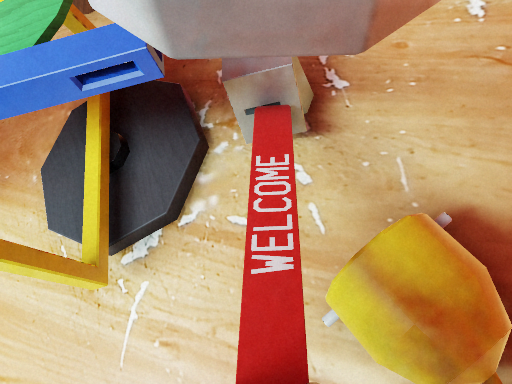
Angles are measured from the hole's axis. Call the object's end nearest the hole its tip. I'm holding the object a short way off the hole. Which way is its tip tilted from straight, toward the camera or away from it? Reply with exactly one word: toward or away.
away
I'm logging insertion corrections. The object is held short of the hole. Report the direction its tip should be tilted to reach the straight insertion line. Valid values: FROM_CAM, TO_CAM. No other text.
TO_CAM
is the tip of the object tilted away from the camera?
yes
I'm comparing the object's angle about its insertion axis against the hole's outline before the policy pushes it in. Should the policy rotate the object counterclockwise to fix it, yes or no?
Yes.
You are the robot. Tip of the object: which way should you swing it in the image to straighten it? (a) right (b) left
b
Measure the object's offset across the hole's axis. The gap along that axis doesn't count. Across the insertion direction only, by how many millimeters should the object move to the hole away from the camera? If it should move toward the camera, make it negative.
+1.1 mm
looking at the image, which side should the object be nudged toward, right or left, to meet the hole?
left
